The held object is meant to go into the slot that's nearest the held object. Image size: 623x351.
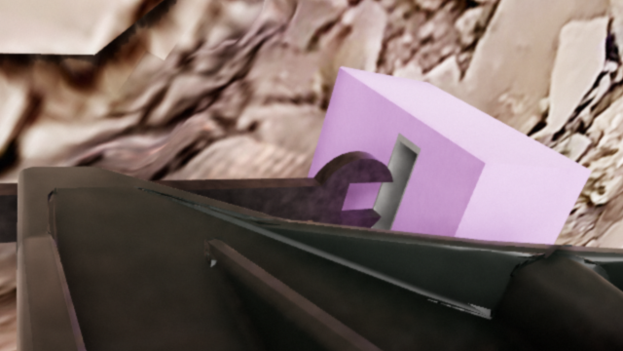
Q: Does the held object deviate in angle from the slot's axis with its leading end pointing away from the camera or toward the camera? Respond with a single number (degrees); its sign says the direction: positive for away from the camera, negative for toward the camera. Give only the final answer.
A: 3

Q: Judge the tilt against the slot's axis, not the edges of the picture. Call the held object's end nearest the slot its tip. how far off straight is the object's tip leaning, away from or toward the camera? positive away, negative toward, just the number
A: +3°

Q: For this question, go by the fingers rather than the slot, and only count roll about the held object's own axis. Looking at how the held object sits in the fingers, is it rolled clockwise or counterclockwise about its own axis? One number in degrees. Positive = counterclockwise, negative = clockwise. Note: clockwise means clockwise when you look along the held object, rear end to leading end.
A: 0

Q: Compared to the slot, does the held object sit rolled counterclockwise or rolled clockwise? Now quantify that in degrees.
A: 0°

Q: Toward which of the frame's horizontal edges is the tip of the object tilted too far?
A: Toward the top edge

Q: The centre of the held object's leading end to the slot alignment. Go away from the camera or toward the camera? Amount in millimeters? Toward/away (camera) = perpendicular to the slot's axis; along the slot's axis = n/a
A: 0.0 mm
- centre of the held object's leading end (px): [382, 195]
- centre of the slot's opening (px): [389, 195]
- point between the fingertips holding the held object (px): [107, 201]
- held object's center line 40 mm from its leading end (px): [235, 202]
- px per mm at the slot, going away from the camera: 2.4
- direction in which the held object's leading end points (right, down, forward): [0.83, 0.00, 0.56]
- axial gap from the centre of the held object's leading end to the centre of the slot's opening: 2.4 mm
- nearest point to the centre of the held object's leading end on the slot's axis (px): [382, 195]
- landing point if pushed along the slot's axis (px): [390, 195]
